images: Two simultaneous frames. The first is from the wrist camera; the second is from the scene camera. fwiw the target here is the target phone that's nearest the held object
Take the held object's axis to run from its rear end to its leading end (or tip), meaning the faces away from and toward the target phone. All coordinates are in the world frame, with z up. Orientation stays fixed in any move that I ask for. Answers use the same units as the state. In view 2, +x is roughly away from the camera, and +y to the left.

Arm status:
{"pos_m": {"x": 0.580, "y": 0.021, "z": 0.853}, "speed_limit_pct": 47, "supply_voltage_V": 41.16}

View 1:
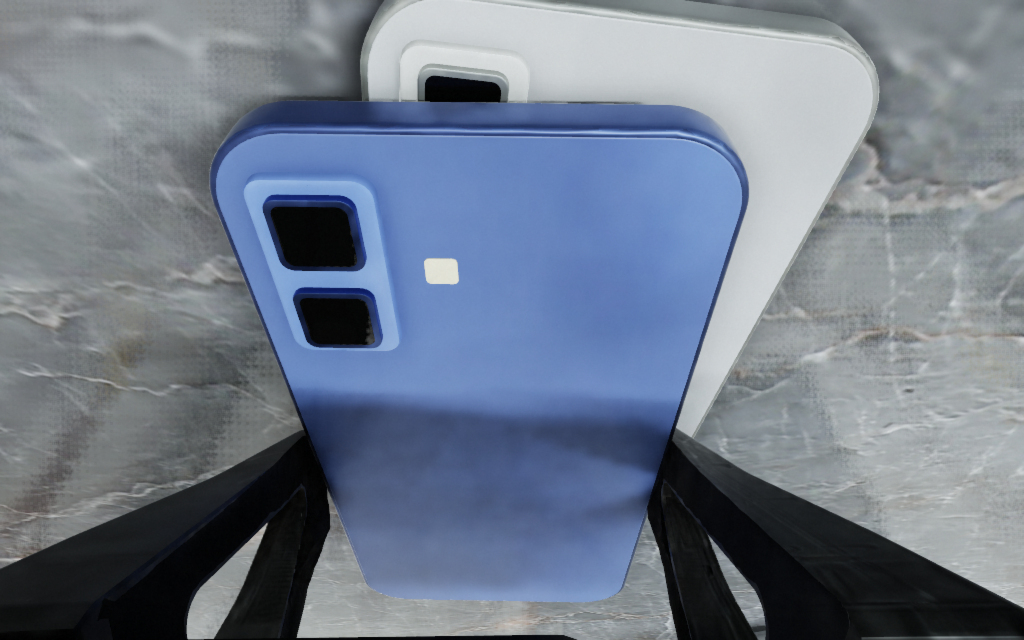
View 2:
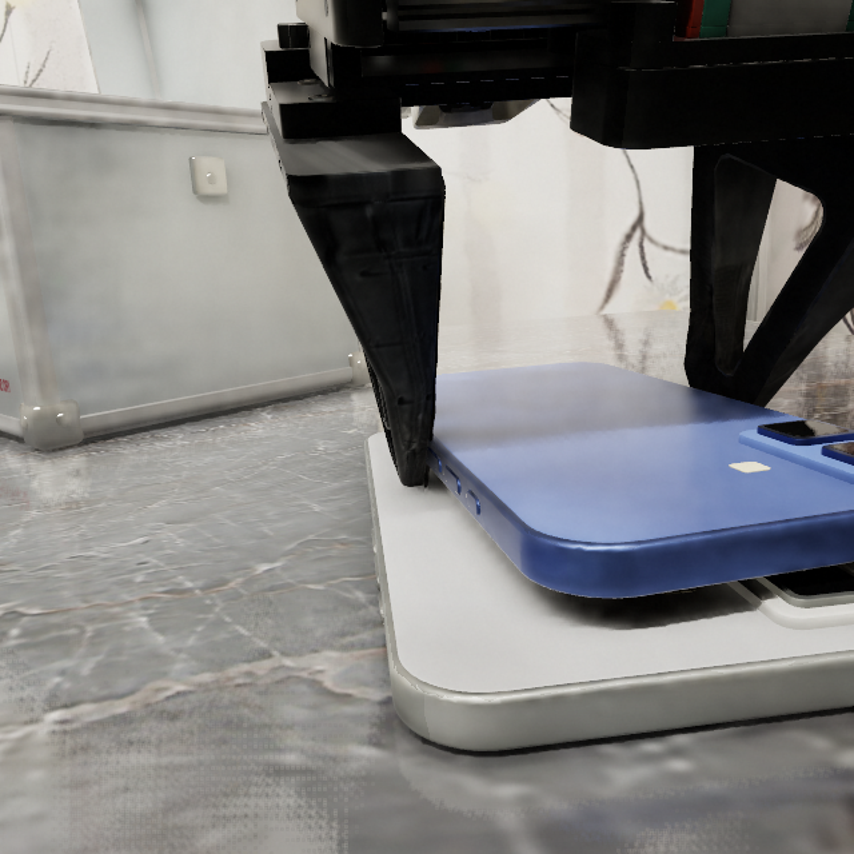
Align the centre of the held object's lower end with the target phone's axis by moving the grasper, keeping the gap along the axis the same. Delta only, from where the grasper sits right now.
{"x": -0.013, "y": 0.009, "z": 0.000}
